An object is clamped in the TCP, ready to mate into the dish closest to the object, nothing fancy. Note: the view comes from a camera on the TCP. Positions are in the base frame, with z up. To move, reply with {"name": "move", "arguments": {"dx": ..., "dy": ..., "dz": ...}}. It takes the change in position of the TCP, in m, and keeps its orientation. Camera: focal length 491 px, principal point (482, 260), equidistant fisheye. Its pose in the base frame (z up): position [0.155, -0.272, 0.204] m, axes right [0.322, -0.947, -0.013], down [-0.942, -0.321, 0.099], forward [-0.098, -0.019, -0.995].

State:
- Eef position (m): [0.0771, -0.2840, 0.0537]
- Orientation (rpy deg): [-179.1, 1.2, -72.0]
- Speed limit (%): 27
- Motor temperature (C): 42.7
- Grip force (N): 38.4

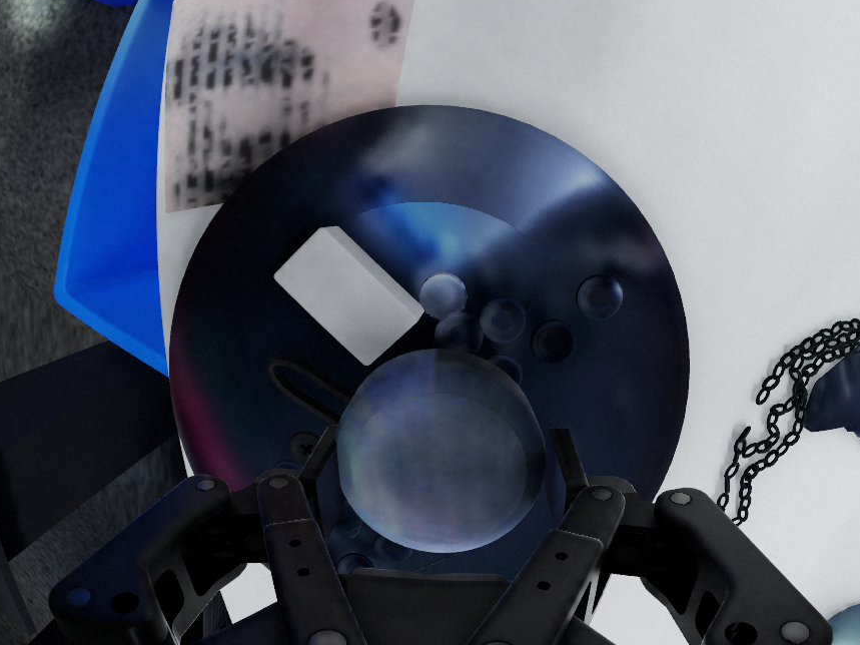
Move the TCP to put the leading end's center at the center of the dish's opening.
{"name": "move", "arguments": {"dx": -0.0147, "dy": 0.0114, "dz": -0.0366}}
